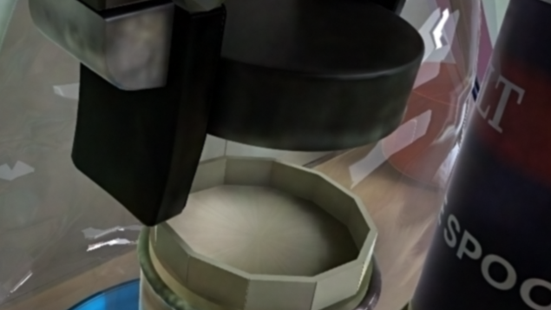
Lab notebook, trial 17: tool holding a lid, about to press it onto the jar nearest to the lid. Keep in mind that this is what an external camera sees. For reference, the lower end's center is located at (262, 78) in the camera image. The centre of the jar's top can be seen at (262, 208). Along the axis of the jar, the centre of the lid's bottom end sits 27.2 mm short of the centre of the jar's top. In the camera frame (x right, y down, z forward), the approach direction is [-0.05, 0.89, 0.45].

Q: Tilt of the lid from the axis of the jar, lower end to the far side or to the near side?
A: far side

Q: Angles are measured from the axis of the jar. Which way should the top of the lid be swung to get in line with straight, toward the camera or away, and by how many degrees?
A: Away from the camera, 3°

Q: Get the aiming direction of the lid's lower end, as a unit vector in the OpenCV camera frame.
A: [-0.09, 0.86, 0.50]

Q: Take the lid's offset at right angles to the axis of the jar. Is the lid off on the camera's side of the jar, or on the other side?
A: the other side

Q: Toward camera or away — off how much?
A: 1.0 mm away from the camera.

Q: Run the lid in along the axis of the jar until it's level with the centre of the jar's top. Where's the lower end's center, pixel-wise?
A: (244, 202)

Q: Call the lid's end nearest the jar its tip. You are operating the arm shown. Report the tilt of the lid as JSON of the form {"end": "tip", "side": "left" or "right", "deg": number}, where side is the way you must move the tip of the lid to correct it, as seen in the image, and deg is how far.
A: {"end": "tip", "side": "right", "deg": 3}
